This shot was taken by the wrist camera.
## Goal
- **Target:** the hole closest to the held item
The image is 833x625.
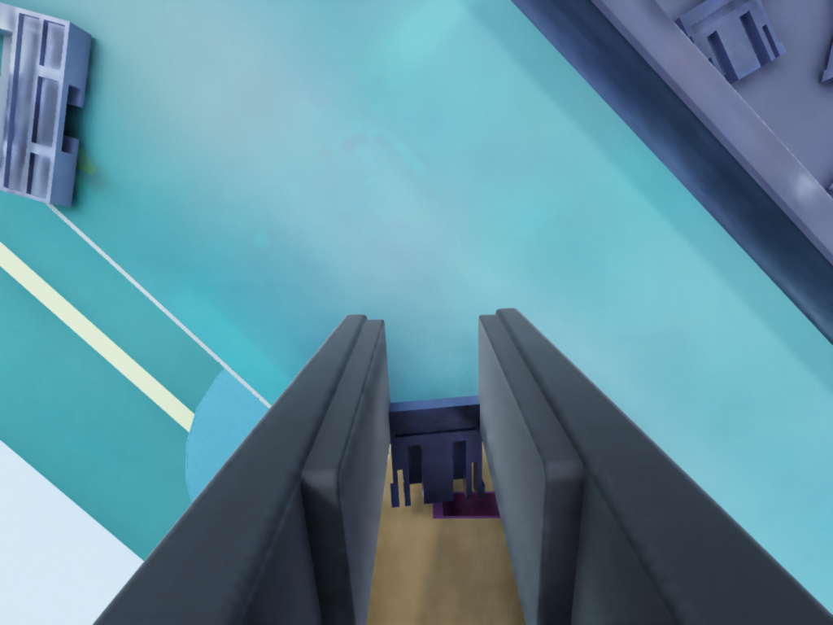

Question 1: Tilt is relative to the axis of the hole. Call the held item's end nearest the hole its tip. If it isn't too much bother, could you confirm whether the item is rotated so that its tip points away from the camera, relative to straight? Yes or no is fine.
Yes
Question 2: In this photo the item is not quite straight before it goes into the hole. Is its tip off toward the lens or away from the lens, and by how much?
Away from the lens, 7°
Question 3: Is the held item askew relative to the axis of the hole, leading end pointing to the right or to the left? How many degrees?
0°
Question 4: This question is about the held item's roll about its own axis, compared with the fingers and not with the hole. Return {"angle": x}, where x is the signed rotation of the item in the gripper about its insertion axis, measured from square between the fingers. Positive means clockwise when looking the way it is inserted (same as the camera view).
{"angle": -7}
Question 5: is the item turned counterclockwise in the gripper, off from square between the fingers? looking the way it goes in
yes
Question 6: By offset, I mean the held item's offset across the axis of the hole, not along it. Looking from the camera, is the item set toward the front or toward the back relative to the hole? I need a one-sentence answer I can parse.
It is set toward the front.
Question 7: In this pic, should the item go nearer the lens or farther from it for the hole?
Farther
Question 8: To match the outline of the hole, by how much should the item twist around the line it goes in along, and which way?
Clockwise, 8°.
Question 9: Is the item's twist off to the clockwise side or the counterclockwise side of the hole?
counterclockwise
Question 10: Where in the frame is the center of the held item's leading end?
(437,496)
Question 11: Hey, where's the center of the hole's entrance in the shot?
(496,503)
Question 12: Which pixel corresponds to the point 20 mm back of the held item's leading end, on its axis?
(434,406)
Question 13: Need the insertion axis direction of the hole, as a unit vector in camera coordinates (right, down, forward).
[0.03, 0.99, 0.15]
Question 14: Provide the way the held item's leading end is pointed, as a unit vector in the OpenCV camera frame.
[0.04, 0.96, 0.27]
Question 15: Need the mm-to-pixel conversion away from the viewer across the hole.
3.1
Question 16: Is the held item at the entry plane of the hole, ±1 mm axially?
no
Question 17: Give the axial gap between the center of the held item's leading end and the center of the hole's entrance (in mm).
4 mm
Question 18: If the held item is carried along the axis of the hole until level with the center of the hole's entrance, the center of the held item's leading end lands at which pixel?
(438,515)
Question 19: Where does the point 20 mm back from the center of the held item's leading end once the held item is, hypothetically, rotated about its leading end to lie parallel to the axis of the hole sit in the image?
(434,400)
